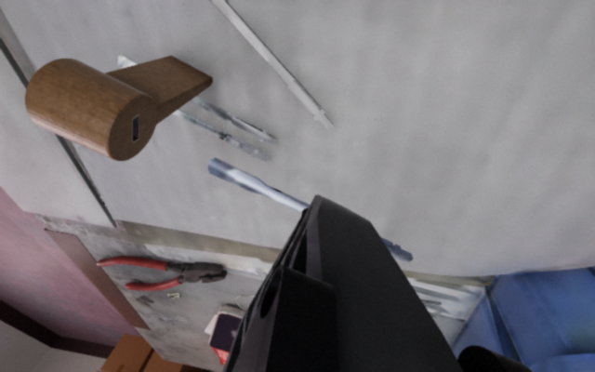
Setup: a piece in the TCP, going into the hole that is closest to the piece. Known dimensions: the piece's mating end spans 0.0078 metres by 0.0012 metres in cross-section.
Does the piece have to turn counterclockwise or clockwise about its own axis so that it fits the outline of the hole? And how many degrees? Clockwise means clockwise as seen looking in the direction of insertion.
Counterclockwise, 3°
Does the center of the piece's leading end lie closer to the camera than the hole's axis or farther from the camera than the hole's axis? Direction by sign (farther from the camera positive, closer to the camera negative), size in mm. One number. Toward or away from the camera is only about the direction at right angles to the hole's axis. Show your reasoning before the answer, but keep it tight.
Leading end at (208, 164), hole at (135, 129)
Gap along the axis ≈ 25.5 mm
Pushed straight in, it lands at (143, 133)
Its miss has a component of 8.2 px farther from the camera
Scale that way ≈ 1.52 px/mm
Offset = 8.2 / 1.52 = 5.4 mm
So: 5.4
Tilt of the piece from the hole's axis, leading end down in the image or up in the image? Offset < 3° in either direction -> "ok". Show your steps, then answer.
Leading end at (208, 164)
50 mm back along its center line: (323, 217)
If it were straight, that would be at (322, 218)
The difference has a component of 0.9 px up in the image
At about 2.41 px/mm, that's 0.9 / 2.41 = 0.4 mm
Its tail end leans asin(0.4 / 50) = 0° that way
So: ok
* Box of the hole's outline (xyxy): [132, 116, 139, 141]
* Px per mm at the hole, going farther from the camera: 1.6
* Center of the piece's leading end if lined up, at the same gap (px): (206, 162)
